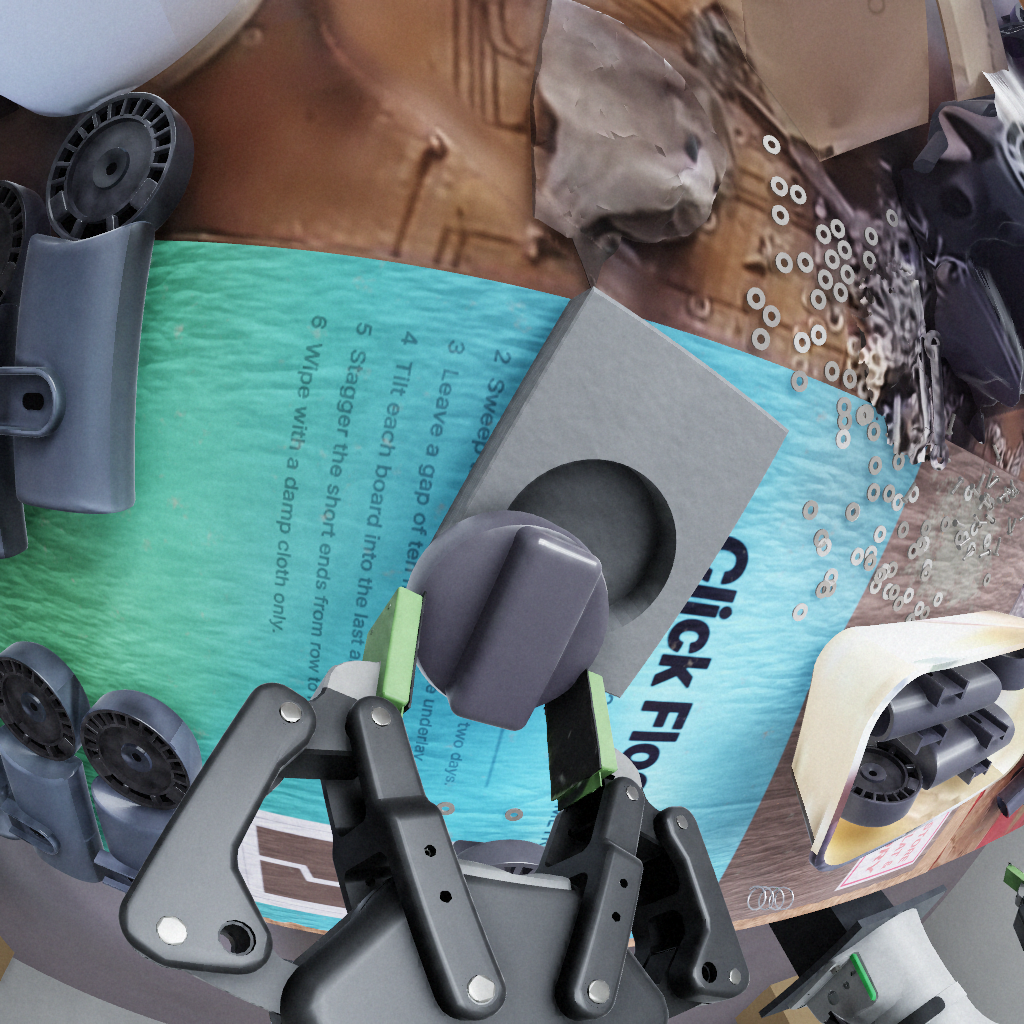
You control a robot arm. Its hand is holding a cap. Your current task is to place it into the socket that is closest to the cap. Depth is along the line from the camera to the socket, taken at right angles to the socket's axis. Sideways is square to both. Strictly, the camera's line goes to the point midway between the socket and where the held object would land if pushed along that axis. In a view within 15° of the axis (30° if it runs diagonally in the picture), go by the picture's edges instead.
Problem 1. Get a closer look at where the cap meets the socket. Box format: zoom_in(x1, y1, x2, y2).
zoom_in(190, 250, 770, 830)
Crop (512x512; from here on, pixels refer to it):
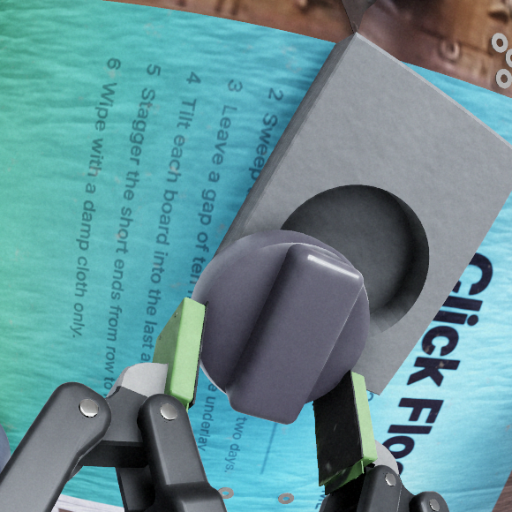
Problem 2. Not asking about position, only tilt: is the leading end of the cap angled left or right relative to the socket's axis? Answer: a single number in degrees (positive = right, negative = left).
-10
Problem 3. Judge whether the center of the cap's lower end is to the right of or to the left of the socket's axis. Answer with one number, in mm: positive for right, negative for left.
-32.9
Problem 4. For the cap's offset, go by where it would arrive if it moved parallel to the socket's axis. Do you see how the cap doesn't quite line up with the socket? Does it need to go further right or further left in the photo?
It needs to go further right.
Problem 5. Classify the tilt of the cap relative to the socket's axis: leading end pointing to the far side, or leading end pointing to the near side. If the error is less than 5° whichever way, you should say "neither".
neither
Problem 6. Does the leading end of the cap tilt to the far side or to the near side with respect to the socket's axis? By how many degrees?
Far side, 1°
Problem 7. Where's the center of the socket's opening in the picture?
[352, 268]
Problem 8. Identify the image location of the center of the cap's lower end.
[275, 314]
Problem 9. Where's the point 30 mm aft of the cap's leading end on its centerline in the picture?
[299, 347]
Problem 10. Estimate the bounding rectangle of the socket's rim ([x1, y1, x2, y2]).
[268, 184, 429, 342]
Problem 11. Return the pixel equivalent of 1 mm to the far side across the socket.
2.4
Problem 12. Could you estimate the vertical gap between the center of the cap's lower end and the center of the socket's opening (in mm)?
7.4 mm
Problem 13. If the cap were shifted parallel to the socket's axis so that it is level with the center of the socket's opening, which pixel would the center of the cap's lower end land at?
[273, 306]
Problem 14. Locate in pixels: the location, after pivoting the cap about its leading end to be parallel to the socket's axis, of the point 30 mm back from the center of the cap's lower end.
[285, 356]
